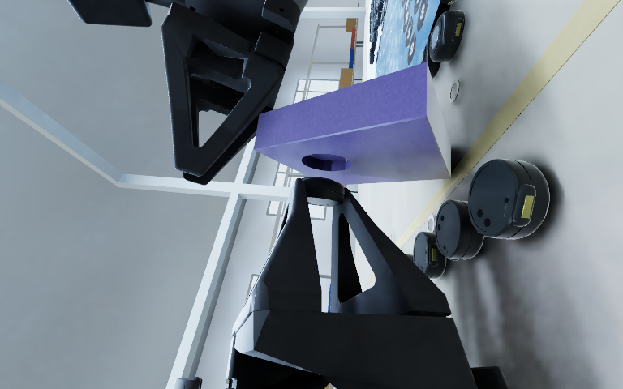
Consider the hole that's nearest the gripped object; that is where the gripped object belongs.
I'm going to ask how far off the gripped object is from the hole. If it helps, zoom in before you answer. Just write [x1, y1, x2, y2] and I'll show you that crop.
[260, 100, 380, 220]
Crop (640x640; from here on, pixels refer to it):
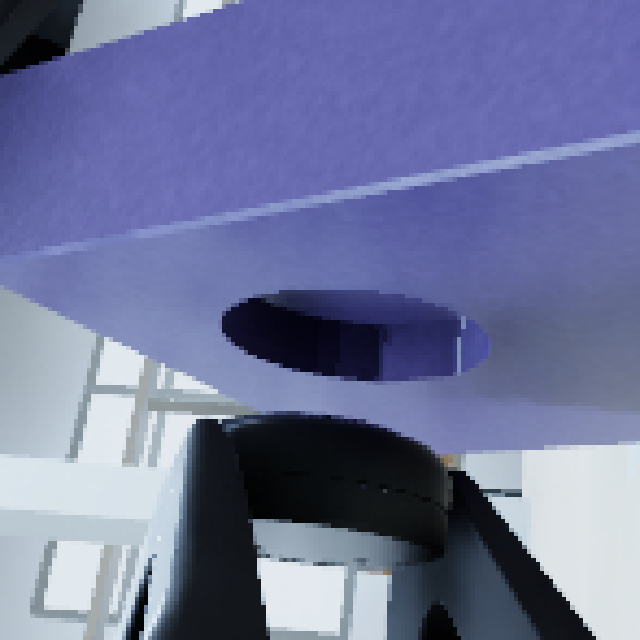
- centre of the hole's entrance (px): (356, 340)
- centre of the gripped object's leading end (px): (320, 434)
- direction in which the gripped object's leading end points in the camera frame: [0.12, -0.98, 0.18]
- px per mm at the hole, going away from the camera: 2.9
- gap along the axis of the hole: 12 mm
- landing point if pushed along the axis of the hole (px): (331, 328)
